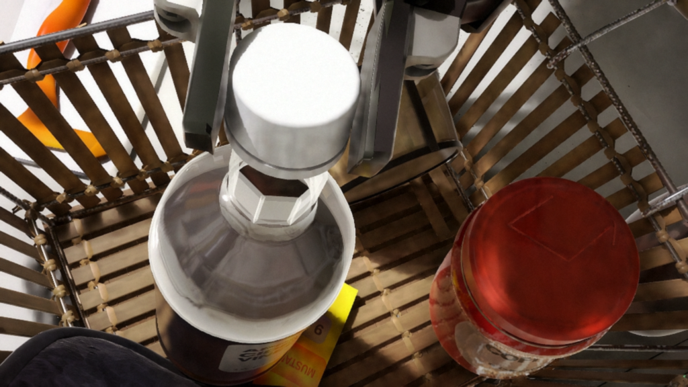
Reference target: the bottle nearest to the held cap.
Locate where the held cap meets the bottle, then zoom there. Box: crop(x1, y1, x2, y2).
crop(160, 0, 410, 250)
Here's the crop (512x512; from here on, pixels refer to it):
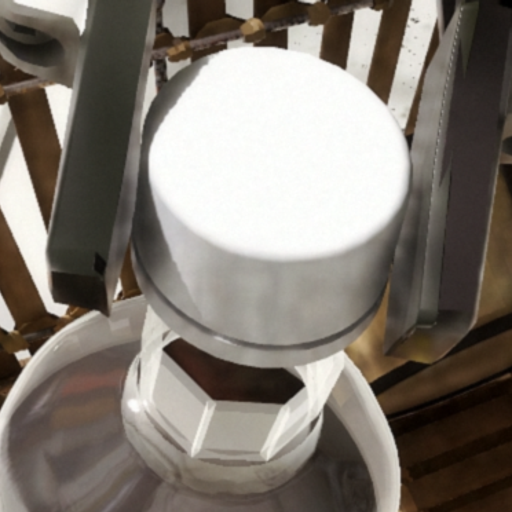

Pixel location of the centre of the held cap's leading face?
(259, 257)

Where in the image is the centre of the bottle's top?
(249, 324)

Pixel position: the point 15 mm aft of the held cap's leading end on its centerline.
(279, 176)

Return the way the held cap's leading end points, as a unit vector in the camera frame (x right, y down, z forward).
[-0.22, 0.52, 0.82]

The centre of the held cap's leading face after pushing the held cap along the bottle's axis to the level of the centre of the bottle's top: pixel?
(243, 306)

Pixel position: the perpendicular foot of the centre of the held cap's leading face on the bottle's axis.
(266, 276)

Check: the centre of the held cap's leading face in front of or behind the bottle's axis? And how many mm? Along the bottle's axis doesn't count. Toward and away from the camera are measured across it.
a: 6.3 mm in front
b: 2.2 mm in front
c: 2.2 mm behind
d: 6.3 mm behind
c

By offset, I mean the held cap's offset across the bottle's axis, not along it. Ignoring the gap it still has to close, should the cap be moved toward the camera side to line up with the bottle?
Yes

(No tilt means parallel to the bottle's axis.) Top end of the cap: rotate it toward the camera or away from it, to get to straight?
Toward

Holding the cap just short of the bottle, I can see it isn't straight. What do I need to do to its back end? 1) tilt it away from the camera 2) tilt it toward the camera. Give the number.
2

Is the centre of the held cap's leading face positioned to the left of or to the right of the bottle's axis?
left

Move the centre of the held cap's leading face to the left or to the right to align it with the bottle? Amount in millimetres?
1.5 mm right
